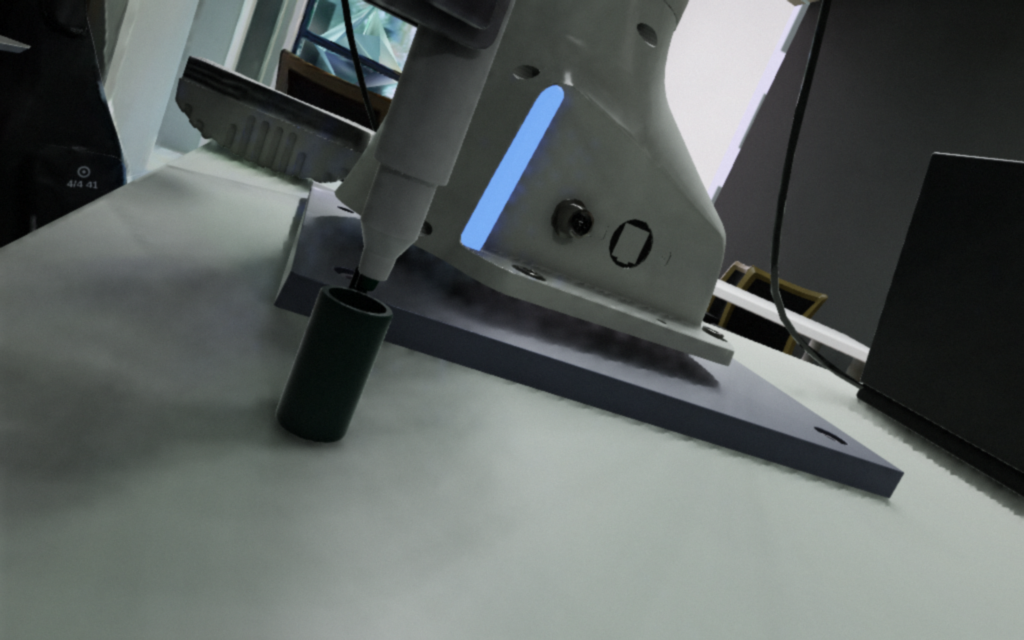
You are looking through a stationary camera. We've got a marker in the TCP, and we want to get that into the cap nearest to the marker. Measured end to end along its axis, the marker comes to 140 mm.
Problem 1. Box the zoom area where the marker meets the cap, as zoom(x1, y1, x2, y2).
zoom(300, 160, 470, 330)
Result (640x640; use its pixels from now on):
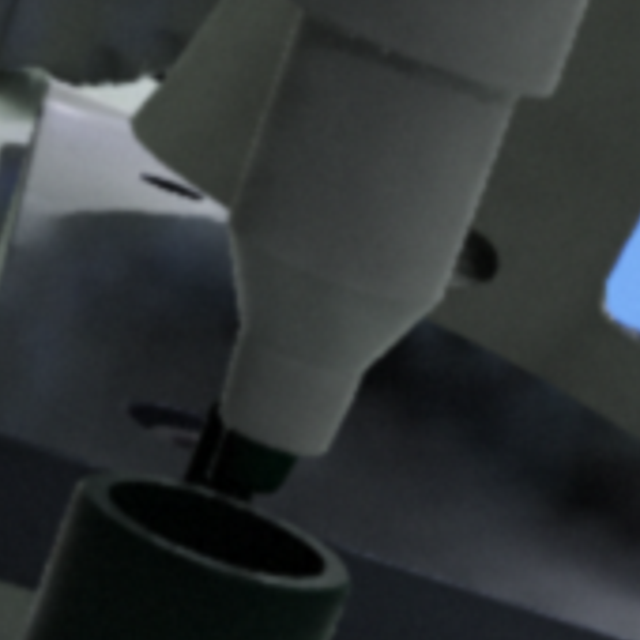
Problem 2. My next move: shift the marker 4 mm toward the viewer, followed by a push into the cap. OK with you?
No. Swing the marker's top 5 deg away from the viewer, pivoting on its bottom. Then make that move, and slide it straight in.
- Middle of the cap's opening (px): (217, 530)
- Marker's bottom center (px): (251, 490)
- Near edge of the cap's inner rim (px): (206, 557)
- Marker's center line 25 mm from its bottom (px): (386, 118)
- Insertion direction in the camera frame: [-0.39, 0.90, 0.19]
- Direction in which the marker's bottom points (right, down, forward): [-0.38, 0.88, 0.27]
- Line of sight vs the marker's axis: 72 deg
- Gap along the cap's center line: 2 mm
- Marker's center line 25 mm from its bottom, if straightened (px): (394, 116)
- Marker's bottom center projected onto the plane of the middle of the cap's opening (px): (239, 521)
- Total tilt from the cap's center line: 5 deg
